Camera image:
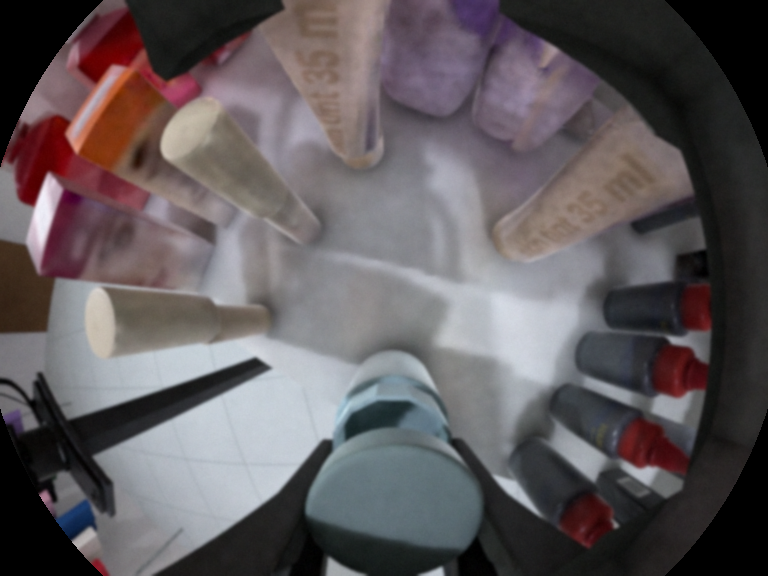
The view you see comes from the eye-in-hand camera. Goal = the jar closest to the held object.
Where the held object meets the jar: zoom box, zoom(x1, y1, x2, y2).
zoom(260, 336, 500, 576)
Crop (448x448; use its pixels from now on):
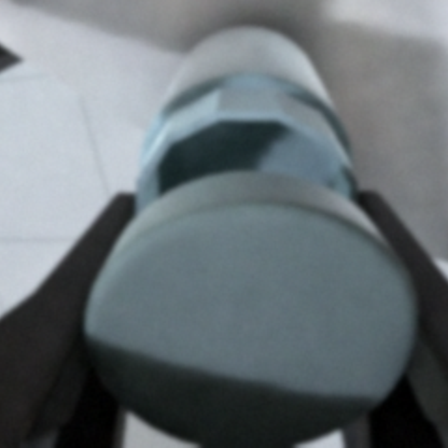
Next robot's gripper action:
Swing the held object's back end 10 degrees to the far side, pivoting on its leading end. Move the held object 9.8 mm to the near side. Then slide it straight on.
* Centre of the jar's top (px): [246, 211]
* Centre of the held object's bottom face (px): [249, 294]
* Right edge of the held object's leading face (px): [387, 283]
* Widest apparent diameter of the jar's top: 223 px
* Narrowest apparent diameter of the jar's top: 184 px
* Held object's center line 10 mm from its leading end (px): [252, 327]
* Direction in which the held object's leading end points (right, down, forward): [0.00, 0.23, 0.97]
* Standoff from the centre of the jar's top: 9.7 mm
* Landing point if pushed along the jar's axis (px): [249, 260]
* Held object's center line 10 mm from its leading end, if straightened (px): [250, 336]
